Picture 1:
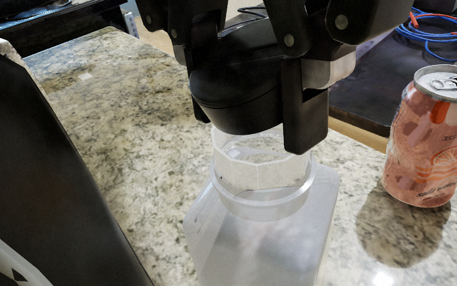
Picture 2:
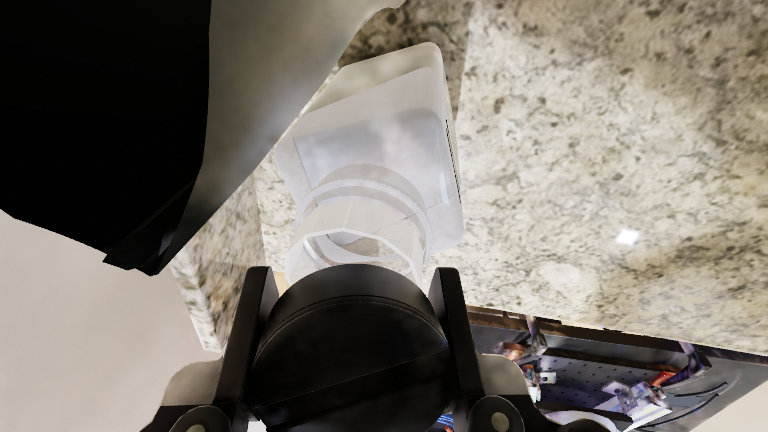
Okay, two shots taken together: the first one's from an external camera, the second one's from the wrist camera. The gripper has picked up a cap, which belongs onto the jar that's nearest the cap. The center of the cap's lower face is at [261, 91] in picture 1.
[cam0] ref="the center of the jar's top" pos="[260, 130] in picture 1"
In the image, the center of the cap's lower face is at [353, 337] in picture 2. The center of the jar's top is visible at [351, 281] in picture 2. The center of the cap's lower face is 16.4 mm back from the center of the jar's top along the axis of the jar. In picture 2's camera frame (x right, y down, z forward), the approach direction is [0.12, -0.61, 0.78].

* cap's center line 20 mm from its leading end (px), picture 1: [242, 56]
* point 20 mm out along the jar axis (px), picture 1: [258, 93]
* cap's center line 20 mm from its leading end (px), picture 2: [355, 391]
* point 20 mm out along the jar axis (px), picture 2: [337, 333]
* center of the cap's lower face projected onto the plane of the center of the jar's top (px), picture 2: [362, 296]
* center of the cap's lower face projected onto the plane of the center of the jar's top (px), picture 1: [262, 120]
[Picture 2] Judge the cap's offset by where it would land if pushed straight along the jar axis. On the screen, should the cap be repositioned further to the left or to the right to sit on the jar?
It should be repositioned further to the left.
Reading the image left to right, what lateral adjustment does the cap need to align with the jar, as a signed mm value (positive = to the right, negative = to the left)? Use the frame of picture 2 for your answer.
-5 mm
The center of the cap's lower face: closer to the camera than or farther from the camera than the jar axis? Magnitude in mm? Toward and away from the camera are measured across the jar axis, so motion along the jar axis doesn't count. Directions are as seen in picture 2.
farther, 6 mm
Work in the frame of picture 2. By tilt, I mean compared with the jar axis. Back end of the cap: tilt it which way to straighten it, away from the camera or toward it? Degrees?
Away from the camera, 20°
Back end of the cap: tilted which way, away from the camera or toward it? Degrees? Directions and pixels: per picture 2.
Toward the camera, 20°
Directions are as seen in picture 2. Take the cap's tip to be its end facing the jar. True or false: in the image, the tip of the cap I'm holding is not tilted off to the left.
False
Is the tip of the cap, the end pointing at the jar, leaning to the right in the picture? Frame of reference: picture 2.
No
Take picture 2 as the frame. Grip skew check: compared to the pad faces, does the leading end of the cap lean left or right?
left
